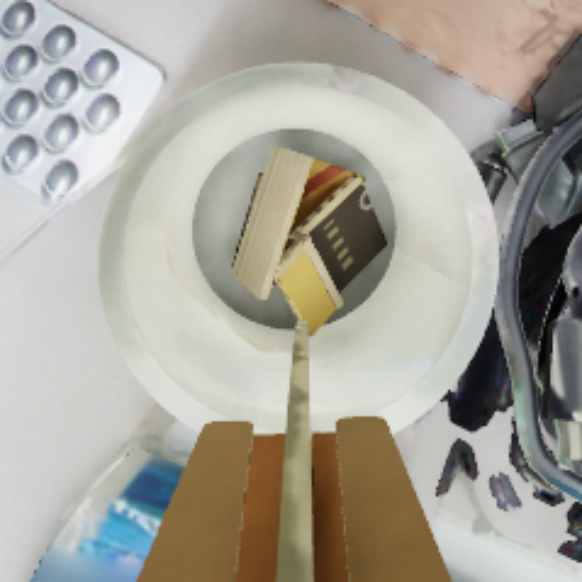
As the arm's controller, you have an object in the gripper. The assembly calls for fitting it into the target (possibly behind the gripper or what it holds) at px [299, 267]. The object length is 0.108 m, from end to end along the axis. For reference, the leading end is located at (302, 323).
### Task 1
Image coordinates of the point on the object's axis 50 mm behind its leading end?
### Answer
(300, 406)
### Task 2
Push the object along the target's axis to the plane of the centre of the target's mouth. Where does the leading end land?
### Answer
(300, 308)
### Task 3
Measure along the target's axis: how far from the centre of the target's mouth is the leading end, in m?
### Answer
Hard to tell when looking along the axis: probably 0.0110 to 0.0270 m. A side view would settle it.
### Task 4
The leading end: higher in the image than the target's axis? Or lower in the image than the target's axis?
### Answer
Lower
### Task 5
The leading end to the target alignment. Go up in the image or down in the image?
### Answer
Up
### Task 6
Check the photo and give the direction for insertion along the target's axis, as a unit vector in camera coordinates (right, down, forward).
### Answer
[-0.06, -0.30, 0.95]
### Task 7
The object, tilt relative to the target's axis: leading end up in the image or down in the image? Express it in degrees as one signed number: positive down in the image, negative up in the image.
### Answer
+1.3
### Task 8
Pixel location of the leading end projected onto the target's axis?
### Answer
(300, 277)
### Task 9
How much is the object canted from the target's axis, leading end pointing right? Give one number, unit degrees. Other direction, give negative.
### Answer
+1.7
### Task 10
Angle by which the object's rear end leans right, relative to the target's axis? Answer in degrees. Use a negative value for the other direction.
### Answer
-1.7
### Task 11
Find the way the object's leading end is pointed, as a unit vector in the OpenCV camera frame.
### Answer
[-0.04, -0.28, 0.96]
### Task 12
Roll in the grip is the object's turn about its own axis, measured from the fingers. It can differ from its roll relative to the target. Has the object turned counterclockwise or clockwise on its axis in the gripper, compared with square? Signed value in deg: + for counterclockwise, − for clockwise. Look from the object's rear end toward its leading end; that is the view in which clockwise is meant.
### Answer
-2.5
